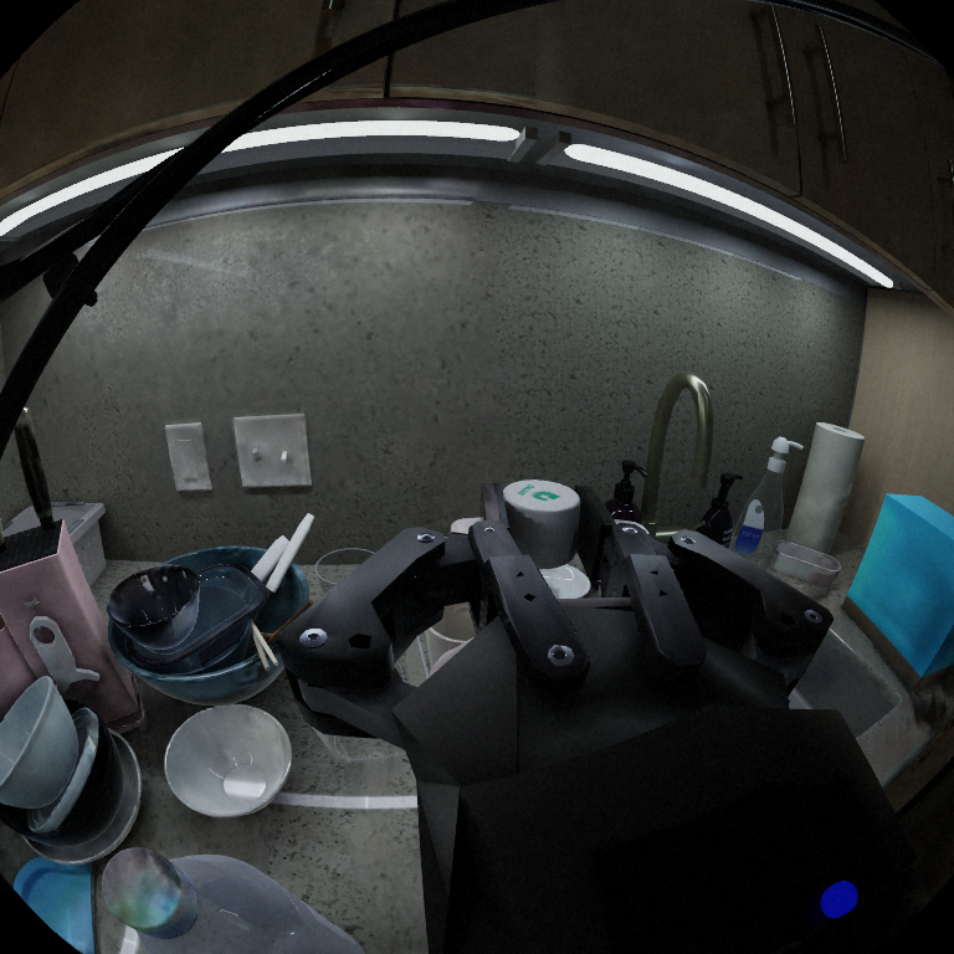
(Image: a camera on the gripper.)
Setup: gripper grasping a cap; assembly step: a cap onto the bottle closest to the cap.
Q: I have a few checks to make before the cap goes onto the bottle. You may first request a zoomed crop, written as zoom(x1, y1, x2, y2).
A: zoom(440, 460, 630, 650)
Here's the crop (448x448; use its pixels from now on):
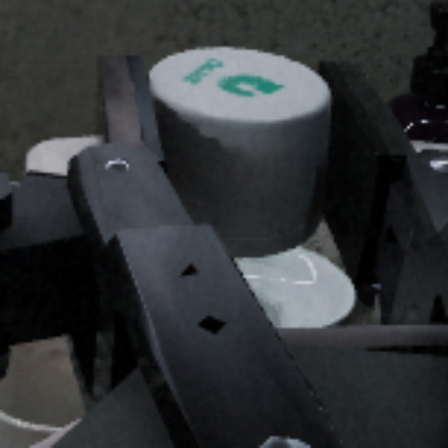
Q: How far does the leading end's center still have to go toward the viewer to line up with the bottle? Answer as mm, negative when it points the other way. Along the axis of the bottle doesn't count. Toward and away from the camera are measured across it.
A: 12
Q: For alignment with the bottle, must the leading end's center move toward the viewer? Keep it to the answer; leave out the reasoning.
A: Yes
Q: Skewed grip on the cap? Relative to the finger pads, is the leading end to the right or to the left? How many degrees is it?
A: 0 deg
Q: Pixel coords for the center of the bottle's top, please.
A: (214,322)
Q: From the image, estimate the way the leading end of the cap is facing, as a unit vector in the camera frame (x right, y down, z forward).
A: [-0.04, 0.92, 0.38]
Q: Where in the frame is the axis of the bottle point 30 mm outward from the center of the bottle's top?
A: (233,164)
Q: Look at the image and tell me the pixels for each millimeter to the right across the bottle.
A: 6.0
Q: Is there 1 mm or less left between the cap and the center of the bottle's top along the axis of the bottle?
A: No
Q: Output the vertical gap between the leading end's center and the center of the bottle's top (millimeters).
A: 16 mm
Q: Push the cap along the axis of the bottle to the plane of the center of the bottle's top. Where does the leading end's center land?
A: (216,281)
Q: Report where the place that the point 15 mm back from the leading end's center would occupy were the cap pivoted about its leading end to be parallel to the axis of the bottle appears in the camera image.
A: (234,126)
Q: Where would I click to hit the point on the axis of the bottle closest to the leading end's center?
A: (224,244)
